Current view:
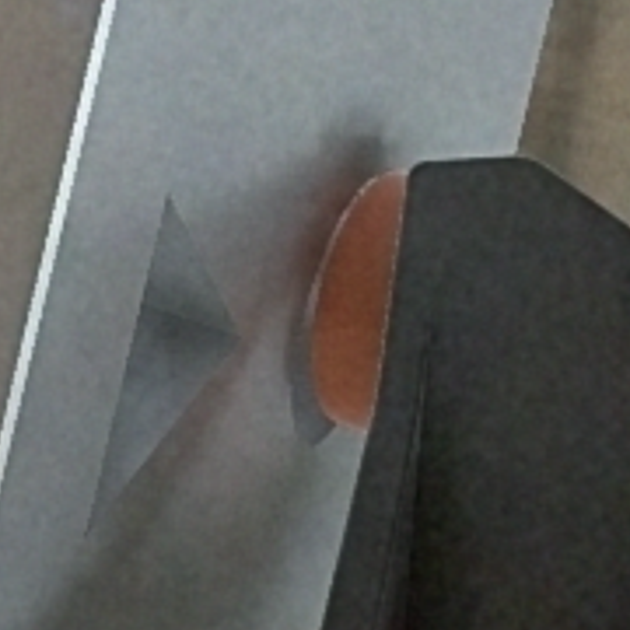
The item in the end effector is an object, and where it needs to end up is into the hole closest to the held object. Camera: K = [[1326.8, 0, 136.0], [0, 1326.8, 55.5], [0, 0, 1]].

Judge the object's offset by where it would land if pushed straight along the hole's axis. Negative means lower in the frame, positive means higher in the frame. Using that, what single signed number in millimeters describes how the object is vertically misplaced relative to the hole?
+2.3 mm
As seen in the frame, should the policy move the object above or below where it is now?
Below
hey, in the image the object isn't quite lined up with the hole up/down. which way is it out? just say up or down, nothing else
up
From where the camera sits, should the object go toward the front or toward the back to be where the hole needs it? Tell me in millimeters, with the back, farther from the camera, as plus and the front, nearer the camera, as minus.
+8.5 mm
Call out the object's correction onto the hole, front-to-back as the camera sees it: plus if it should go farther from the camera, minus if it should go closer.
+8.5 mm
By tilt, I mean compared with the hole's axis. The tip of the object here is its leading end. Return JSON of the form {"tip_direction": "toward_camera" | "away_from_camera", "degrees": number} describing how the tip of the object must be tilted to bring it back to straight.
{"tip_direction": "toward_camera", "degrees": 8}
